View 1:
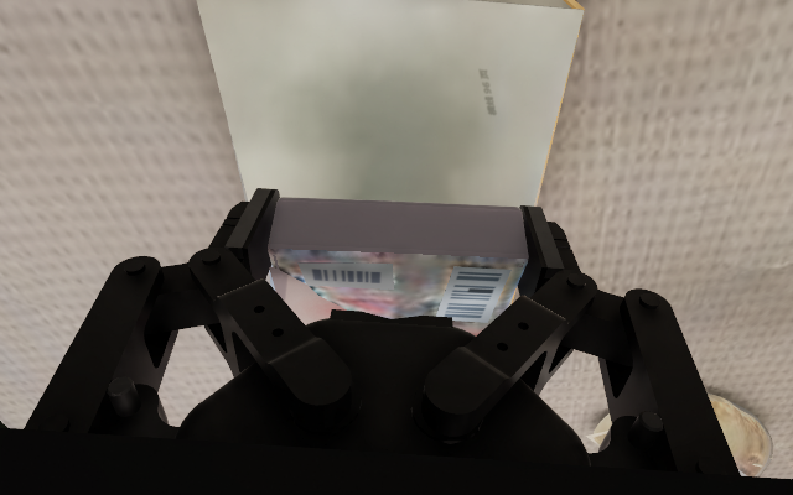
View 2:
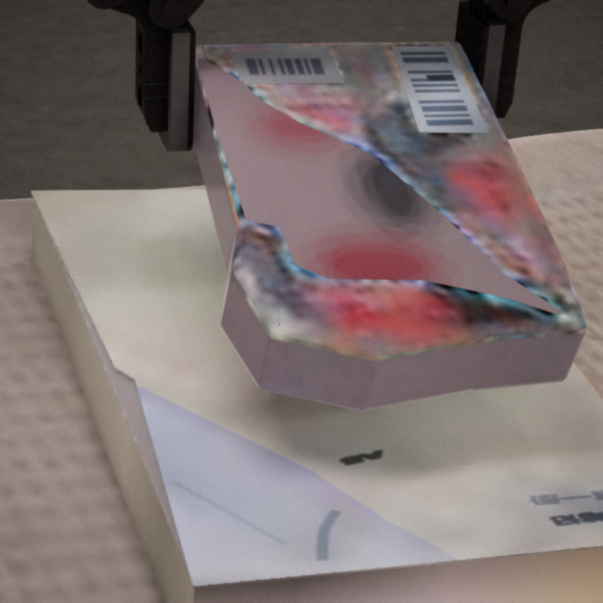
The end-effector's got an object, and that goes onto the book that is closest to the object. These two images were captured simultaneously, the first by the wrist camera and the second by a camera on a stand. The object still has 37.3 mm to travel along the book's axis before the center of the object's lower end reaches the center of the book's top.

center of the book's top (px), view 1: (388, 220)
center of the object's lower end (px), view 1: (387, 286)
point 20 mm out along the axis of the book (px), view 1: (388, 246)
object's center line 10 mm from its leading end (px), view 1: (386, 307)
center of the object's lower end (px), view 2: (356, 244)
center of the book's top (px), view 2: (331, 341)
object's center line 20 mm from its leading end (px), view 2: (370, 192)
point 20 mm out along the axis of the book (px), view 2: (339, 282)
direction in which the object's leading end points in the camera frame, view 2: [-0.17, 0.69, 0.71]
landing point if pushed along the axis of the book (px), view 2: (340, 357)
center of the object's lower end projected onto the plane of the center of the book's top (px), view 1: (388, 235)
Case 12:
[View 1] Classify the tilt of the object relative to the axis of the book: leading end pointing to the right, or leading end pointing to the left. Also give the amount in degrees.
right, 1°
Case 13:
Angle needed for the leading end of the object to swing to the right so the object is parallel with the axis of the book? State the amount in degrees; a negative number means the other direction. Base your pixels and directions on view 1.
-1
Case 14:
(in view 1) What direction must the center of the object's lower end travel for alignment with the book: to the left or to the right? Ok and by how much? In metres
0.000 m
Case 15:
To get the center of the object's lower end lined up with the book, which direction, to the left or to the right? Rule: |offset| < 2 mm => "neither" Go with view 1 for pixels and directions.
neither
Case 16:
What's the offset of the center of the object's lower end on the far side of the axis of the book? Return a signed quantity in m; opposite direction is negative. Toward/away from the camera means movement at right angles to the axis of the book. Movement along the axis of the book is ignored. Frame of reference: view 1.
0.009
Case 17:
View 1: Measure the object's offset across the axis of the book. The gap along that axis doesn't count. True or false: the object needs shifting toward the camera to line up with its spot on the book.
True
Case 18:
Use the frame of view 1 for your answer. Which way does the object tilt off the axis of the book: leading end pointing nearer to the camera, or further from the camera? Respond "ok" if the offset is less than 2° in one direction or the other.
nearer
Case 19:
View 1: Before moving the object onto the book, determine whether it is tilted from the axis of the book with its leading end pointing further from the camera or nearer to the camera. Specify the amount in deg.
nearer, 17°
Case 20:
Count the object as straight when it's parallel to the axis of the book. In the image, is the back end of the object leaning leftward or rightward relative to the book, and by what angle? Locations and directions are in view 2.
Rightward, 5°
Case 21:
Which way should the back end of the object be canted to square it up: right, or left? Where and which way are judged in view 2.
It should be canted left.
